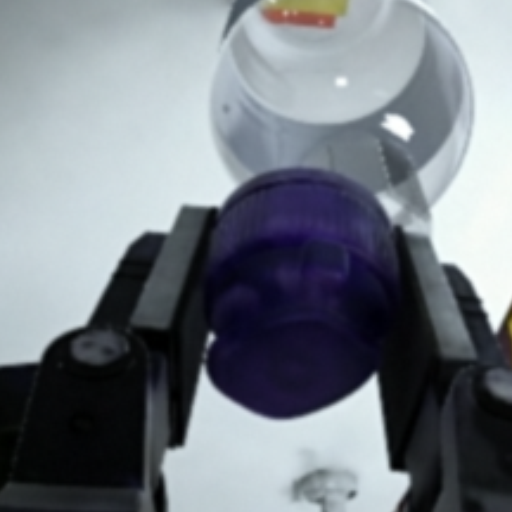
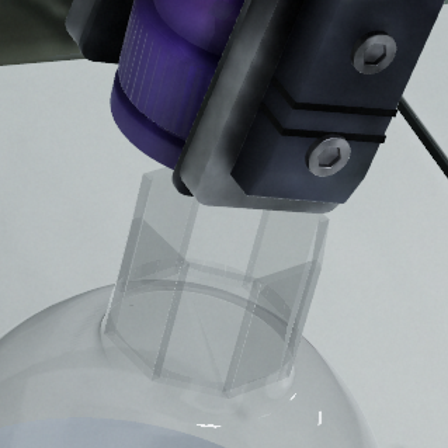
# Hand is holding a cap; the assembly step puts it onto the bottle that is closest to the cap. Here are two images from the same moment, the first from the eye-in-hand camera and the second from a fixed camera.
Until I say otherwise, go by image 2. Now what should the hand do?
Tilt the cap's back end 3 degrees nearer to the camera, pivoting on its leading end. Shift the cap 3.5 mm to the right and 13.2 mm nearer to the camera. Then slide it straight on.
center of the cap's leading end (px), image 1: (302, 244)
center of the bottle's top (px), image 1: (367, 248)
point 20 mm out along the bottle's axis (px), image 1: (380, 327)
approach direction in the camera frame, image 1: [-0.04, -0.65, 0.76]
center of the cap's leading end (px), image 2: (230, 122)
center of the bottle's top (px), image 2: (232, 218)
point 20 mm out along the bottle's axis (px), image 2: (265, 94)
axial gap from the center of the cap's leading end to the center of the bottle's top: 5.4 mm
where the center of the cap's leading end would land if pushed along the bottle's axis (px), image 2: (221, 155)
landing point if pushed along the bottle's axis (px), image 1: (301, 225)
